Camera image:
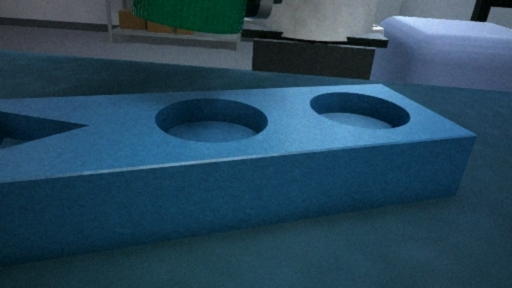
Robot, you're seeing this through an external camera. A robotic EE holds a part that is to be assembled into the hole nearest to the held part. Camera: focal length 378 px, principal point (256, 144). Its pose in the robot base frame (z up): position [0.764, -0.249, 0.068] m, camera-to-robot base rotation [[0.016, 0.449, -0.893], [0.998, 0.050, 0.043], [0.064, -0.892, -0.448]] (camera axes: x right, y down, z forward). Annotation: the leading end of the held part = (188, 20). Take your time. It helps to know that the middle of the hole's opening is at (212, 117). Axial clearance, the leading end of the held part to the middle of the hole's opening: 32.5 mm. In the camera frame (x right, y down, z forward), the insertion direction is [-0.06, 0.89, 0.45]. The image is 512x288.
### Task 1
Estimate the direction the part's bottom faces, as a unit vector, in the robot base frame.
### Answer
[0.03, -0.13, -0.99]
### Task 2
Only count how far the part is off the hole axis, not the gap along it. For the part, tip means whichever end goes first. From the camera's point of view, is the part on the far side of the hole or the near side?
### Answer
The far side
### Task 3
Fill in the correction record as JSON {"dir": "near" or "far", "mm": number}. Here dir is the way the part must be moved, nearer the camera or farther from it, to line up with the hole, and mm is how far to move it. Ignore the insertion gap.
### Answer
{"dir": "near", "mm": 18}
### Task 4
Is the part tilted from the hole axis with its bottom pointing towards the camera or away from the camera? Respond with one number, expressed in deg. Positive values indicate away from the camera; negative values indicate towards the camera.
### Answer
-1
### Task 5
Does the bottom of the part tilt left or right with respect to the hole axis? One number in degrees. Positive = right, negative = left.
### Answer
-7
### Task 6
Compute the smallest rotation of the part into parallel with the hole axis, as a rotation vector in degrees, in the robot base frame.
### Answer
[7, 2, 0]
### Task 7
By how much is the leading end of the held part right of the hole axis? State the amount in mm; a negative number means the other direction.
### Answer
-9
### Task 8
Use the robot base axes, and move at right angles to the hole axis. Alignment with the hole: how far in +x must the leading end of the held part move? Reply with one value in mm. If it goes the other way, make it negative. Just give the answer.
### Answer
+17
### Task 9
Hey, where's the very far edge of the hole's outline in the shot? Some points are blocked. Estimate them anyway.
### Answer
(211, 98)
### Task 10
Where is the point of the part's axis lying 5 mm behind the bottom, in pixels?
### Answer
(190, 7)
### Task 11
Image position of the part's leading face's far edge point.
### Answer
(189, 13)
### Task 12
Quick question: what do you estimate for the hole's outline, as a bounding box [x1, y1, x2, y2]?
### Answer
[155, 98, 267, 142]
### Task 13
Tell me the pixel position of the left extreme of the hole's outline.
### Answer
(155, 117)
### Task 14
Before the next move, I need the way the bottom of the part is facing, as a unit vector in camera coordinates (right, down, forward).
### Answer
[-0.19, 0.89, 0.41]
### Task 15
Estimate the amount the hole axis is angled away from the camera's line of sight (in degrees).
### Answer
67
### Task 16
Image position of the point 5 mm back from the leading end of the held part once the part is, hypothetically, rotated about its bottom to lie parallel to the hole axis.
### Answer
(188, 7)
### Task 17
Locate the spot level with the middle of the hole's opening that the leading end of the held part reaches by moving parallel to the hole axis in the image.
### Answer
(189, 100)
